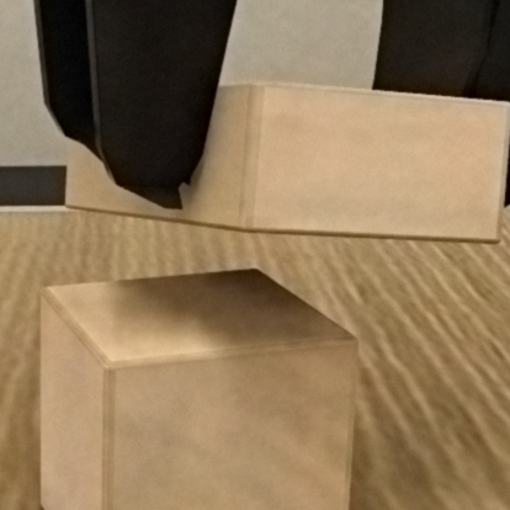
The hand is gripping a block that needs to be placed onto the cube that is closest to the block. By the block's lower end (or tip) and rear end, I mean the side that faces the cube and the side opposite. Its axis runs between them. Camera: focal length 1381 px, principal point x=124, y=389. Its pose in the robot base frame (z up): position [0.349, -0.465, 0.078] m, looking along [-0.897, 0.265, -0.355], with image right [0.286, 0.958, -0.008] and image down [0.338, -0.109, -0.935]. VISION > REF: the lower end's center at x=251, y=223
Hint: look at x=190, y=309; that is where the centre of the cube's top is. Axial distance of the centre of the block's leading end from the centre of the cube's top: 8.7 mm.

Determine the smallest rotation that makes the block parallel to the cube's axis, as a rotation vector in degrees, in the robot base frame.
[7, 11, 0]

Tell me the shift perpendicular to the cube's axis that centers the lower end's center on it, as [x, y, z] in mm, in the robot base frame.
[3.4, -8.7, 0.0]

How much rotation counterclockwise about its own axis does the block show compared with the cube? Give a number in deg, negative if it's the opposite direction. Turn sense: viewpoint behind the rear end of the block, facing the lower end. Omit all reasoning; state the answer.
2.0

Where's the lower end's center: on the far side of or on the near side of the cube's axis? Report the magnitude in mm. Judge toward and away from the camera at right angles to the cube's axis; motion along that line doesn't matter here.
Far side, 6.2 mm

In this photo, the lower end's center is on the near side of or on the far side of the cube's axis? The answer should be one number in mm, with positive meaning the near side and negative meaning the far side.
-6.2

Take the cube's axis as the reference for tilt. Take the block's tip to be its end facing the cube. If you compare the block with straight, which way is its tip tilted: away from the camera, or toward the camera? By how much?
Toward the camera, 12.3 degrees

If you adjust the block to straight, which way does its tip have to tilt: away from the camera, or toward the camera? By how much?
Away from the camera, 12.3 degrees

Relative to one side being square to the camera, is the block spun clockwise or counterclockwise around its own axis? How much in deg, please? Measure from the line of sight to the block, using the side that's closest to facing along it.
Counterclockwise, 24.3°

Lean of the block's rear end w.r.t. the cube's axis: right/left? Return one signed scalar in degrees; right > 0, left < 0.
2.9

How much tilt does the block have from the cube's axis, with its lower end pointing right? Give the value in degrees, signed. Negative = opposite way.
-2.9

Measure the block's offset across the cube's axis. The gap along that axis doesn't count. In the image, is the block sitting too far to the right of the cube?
Yes

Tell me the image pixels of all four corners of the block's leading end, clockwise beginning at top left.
x=62, y=208, x=256, y=217, x=504, y=244, x=244, y=232

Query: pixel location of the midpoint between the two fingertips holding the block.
x=280, y=189

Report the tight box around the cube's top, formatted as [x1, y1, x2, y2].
[36, 265, 364, 365]

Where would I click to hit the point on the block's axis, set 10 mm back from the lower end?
x=257, y=137

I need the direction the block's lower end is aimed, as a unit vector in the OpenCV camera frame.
[-0.06, 0.99, 0.15]

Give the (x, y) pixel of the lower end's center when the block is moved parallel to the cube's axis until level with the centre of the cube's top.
x=249, y=295

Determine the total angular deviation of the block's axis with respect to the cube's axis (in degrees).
12.7°

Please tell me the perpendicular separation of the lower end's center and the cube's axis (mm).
9.3 mm
